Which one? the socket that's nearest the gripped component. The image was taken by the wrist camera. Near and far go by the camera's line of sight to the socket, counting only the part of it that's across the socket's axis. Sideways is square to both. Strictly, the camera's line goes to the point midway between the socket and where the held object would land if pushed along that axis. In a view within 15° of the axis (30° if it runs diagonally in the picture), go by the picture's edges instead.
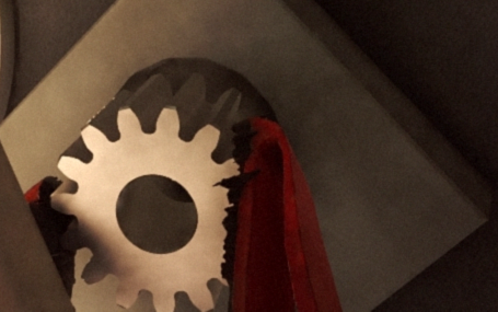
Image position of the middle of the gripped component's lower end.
(184, 168)

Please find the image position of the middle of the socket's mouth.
(189, 155)

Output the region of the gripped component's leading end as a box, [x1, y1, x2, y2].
[89, 72, 284, 260]

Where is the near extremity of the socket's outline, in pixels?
(271, 106)

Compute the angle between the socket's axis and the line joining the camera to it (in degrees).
23 degrees

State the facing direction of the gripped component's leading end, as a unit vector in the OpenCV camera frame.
[0.26, -0.21, 0.94]

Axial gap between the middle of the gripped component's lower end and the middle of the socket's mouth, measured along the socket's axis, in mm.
8.2 mm

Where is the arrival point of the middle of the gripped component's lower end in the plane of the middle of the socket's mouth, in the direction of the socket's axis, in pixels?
(197, 160)

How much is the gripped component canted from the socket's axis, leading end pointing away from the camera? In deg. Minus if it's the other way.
2

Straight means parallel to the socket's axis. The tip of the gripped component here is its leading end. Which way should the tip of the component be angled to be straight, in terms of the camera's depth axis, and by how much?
Toward the camera, 2°

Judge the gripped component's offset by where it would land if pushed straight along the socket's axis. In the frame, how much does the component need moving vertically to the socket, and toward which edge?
2.0 mm, toward the top edge

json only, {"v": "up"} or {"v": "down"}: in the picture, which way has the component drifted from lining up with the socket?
{"v": "down"}

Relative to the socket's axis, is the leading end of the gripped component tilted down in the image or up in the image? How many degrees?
Up, 10 degrees

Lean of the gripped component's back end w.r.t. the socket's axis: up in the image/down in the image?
Down

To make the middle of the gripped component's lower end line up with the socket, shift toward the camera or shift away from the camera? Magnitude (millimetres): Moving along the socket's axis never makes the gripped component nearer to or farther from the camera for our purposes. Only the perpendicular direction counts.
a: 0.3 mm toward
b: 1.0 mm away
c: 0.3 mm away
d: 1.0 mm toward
b

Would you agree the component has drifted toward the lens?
Yes

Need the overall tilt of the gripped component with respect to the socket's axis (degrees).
11 degrees
